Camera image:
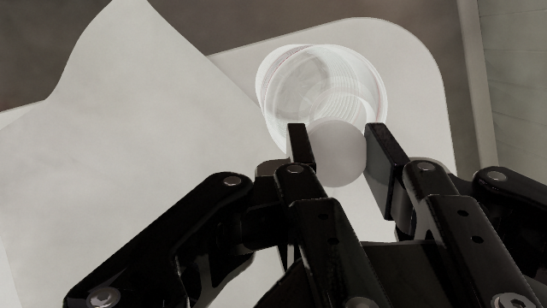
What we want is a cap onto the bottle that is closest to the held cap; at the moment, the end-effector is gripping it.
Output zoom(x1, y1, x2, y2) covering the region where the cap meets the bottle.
zoom(230, 60, 420, 250)
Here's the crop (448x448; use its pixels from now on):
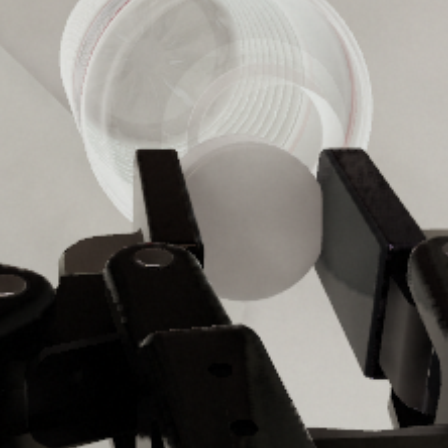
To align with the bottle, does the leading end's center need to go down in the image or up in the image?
Up
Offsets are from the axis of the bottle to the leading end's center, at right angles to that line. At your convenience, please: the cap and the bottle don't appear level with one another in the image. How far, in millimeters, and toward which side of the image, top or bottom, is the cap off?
Toward the bottom, 10.0 mm
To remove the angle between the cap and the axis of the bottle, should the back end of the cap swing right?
Yes
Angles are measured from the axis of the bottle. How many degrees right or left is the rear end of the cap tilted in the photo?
3.2° left.
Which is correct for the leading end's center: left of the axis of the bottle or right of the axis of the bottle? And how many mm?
Left, 7.8 mm
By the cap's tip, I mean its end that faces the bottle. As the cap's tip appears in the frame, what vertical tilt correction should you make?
Tip tilted up
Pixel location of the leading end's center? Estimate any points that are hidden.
(236, 211)
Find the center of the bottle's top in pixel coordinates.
(262, 139)
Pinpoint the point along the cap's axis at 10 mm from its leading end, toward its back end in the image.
(245, 221)
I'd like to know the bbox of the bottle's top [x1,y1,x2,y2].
[186, 62, 336, 213]
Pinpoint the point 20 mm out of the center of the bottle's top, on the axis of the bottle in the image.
(289, 160)
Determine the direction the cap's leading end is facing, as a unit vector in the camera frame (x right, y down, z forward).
[-0.03, -0.17, 0.99]
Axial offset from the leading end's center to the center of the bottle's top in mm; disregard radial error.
15.0 mm
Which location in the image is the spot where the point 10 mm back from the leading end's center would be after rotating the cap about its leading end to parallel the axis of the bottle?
(248, 226)
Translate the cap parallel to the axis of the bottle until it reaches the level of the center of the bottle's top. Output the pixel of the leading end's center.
(219, 192)
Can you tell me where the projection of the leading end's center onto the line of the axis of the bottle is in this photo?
(282, 154)
